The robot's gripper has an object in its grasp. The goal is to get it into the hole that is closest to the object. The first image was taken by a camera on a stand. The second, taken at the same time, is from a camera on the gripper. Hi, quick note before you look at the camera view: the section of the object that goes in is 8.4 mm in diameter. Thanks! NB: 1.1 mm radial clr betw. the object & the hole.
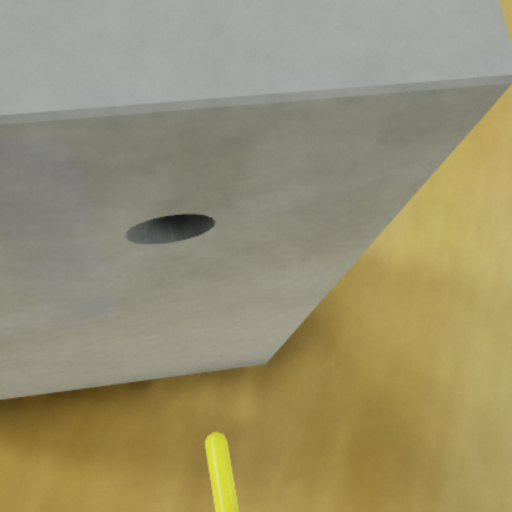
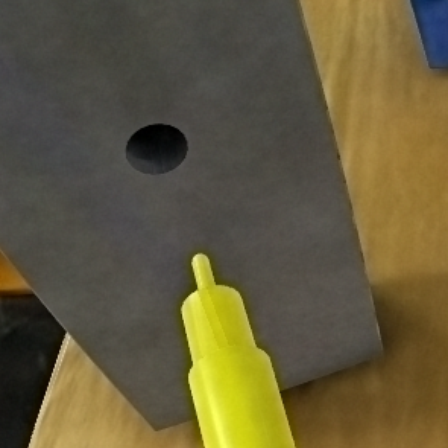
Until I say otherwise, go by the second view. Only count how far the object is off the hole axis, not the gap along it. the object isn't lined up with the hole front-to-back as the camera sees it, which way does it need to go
forward, toward the camera
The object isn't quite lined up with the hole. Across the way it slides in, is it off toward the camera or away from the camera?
away
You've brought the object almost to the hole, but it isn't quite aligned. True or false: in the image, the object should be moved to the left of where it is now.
True
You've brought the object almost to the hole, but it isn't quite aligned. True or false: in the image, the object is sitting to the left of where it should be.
False
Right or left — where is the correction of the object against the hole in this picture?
Left
